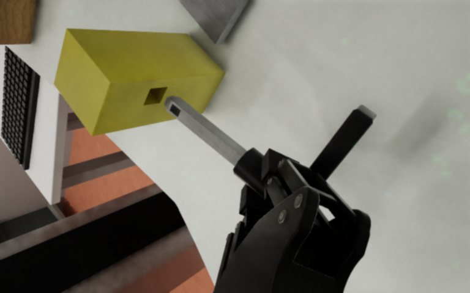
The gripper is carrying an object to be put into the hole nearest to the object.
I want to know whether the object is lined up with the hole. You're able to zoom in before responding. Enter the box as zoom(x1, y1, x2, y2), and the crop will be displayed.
zoom(100, 30, 210, 140)
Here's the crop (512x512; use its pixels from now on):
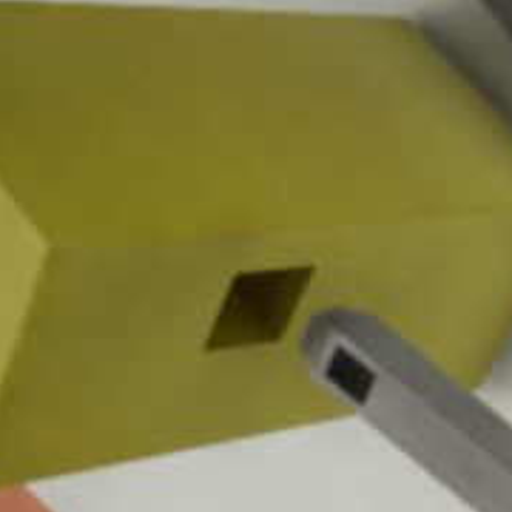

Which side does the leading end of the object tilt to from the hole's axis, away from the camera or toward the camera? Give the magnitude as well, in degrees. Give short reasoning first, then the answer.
If it were straight, the object would be seen about 59° from end-on
It's seen about 63° from end-on
Its rear end leans 63 - 59 = 4° away from the camera, so its leading end points toward the camera
=> toward, 4°

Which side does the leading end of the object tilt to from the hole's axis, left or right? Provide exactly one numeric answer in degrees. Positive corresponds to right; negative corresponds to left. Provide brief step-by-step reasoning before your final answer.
Leading end at [317, 325]
30 mm back along its center line: [494, 468]
If it were straight, that would be at [461, 491]
The difference has a component of 40.4 px right
At about 8.33 px/mm, that's 40.4 / 8.33 = 4.8 mm
Its rear end leans asin(4.8 / 30) = 9° that way, so its leading end points left
=> -9

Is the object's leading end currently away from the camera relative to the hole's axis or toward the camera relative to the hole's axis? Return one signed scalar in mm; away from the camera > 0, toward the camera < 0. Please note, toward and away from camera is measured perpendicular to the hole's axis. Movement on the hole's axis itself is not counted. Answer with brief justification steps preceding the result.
Leading end at [317, 325], hole at [259, 308]
Gap along the axis ≈ 12.9 mm
Pushed straight in, it lands at [259, 258]
Its miss has a component of 38.7 px toward the camera
Scale that way ≈ 4.38 px/mm
Offset = 38.7 / 4.38 = 8.8 mm
=> -8.8
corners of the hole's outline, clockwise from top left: [235, 274], [315, 265], [280, 340], [201, 352]
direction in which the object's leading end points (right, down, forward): [-0.76, -0.61, 0.24]
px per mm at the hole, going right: 7.6
